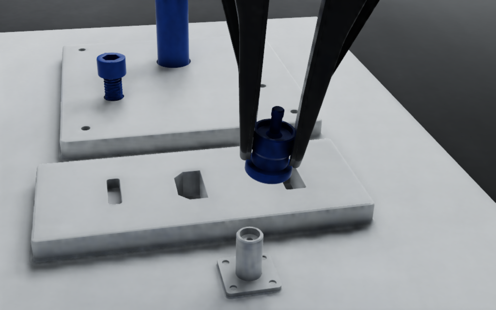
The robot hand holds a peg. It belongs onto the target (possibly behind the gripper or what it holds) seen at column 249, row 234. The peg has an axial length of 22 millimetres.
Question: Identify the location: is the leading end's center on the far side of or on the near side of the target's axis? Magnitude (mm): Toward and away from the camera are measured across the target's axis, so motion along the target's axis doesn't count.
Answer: 7.2 mm to the far side
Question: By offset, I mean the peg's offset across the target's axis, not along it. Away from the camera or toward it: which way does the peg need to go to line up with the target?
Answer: toward
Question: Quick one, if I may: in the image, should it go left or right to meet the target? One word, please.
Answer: left
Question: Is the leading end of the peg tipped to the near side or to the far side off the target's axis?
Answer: Far side
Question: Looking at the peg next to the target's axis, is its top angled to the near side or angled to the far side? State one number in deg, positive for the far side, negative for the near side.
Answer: -3
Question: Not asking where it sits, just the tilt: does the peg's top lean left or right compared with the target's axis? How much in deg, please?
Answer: 6° right
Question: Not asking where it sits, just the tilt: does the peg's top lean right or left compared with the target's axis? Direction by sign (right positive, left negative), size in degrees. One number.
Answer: 6
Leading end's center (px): (267, 171)
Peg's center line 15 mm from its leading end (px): (275, 128)
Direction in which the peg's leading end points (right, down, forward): [-0.12, 0.83, 0.54]
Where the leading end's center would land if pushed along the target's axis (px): (265, 220)
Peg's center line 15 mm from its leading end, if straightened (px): (269, 126)
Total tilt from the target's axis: 6°
